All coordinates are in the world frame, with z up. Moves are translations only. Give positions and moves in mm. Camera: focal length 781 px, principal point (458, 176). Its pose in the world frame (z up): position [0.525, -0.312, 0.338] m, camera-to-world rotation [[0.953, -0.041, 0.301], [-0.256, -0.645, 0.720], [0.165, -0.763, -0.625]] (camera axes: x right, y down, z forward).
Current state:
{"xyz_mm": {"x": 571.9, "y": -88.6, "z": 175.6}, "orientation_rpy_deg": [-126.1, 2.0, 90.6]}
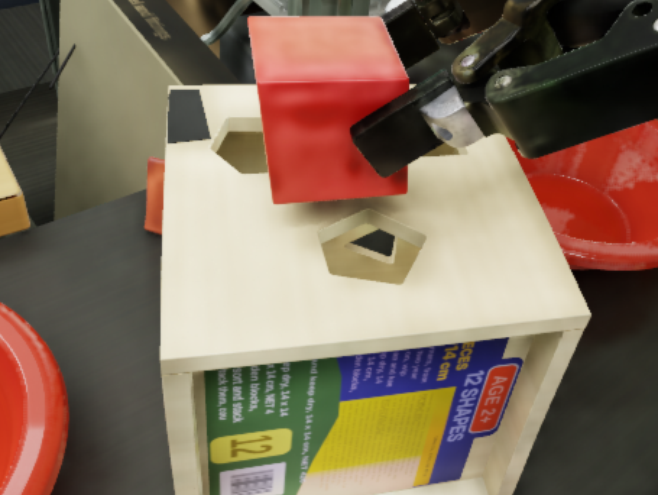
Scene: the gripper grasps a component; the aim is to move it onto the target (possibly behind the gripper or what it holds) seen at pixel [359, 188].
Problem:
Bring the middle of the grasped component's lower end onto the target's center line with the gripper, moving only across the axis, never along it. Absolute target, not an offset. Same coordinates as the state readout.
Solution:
{"x": 583.1, "y": -88.5, "z": 175.6}
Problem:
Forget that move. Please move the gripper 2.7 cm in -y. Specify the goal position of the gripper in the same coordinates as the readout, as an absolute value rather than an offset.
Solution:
{"x": 571.9, "y": -115.6, "z": 175.6}
